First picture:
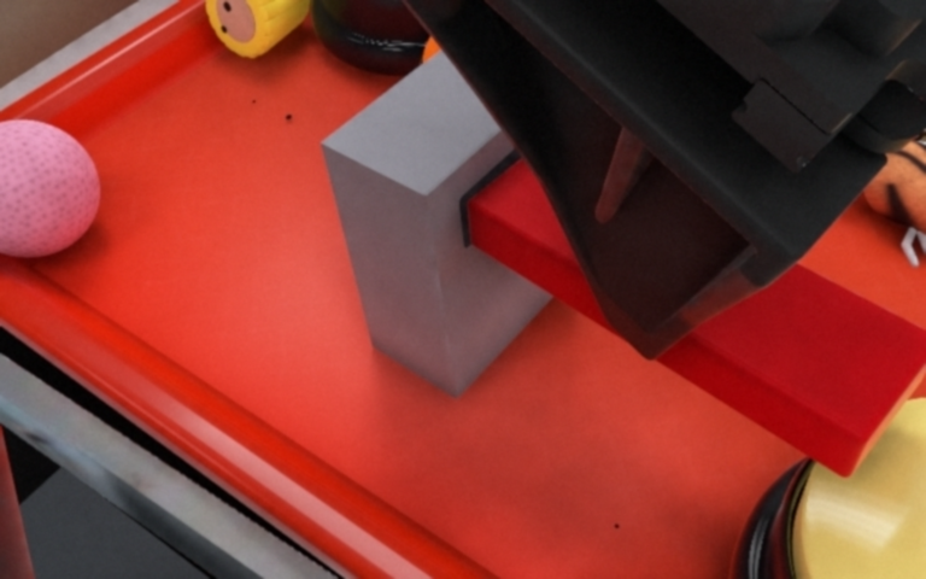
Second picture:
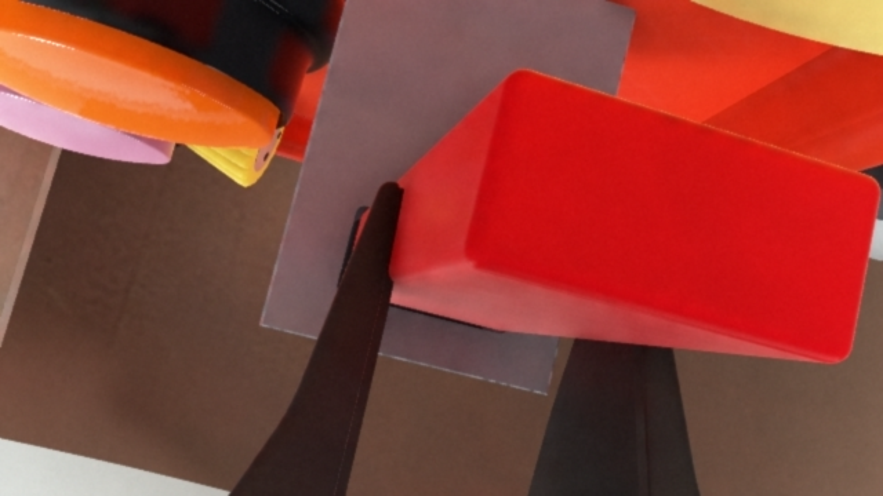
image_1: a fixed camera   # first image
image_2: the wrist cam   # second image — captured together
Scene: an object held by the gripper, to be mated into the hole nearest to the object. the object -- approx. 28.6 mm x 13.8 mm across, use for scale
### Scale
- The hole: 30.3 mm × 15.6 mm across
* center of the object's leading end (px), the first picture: (509,188)
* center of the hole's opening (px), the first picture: (504,186)
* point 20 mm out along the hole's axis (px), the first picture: (578,221)
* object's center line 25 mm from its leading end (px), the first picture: (599,239)
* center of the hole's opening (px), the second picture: (432,270)
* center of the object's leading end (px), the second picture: (434,271)
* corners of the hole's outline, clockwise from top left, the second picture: (358,203), (527,248), (507,335), (335,292)
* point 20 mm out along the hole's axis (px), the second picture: (448,264)
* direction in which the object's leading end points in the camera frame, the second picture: [-0.20, 0.07, 0.98]
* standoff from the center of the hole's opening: 2 mm
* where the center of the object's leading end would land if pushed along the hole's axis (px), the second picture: (433,272)
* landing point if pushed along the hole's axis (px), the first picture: (503,185)
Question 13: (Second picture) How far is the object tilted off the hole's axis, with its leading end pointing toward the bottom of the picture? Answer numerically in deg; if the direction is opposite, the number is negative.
0
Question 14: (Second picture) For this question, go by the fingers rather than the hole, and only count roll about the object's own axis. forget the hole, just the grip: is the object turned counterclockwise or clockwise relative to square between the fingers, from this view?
clockwise
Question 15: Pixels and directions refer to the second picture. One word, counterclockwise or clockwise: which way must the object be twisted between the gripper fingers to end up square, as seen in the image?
counterclockwise
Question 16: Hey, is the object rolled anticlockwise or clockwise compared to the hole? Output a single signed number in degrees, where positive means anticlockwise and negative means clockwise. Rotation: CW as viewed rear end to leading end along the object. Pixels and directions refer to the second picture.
0
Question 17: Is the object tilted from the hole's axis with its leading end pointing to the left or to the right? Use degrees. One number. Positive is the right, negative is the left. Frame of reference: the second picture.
-4
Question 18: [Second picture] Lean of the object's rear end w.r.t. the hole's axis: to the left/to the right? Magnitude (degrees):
4 degrees right
